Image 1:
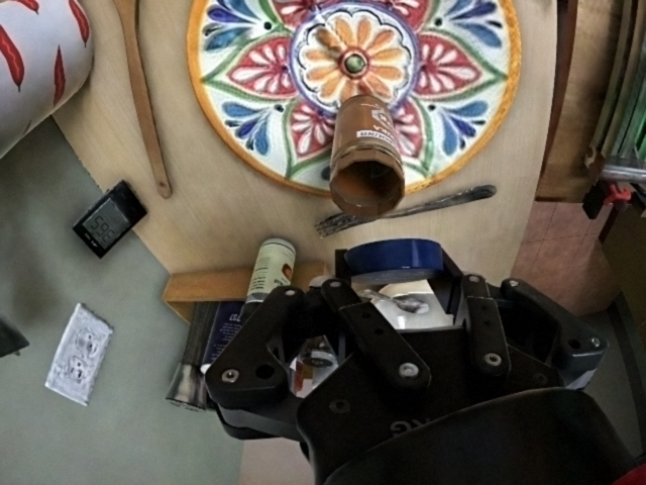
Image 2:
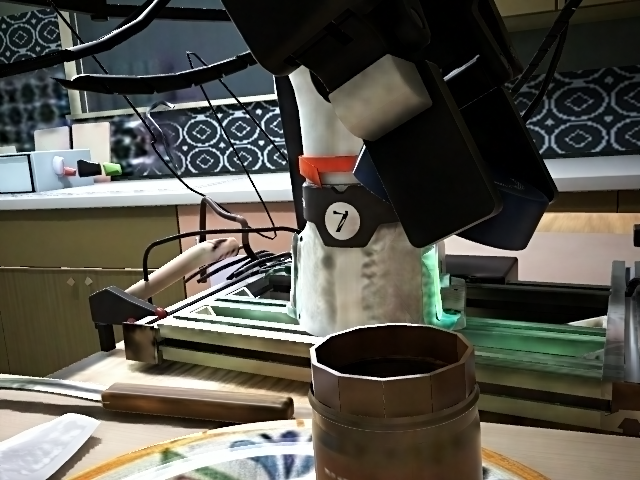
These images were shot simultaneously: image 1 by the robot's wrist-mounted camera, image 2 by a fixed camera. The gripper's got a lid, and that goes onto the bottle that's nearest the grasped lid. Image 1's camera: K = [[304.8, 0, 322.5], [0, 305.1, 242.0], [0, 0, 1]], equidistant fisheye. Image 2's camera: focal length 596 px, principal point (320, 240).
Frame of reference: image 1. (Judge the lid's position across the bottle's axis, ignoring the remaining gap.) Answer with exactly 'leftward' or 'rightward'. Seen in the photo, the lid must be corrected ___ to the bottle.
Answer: leftward
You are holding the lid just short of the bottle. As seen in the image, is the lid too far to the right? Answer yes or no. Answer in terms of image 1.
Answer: Yes
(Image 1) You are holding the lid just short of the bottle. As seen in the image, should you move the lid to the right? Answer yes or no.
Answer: No
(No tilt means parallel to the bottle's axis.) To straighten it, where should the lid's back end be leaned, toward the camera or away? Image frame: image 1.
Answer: It should be leaned toward the camera.
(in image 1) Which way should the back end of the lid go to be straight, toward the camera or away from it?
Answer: Toward the camera, by 27°.
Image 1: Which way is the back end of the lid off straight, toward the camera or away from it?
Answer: Away from the camera, by 27°.
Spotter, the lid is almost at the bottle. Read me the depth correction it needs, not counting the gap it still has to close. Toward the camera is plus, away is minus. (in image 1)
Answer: +11.9 mm
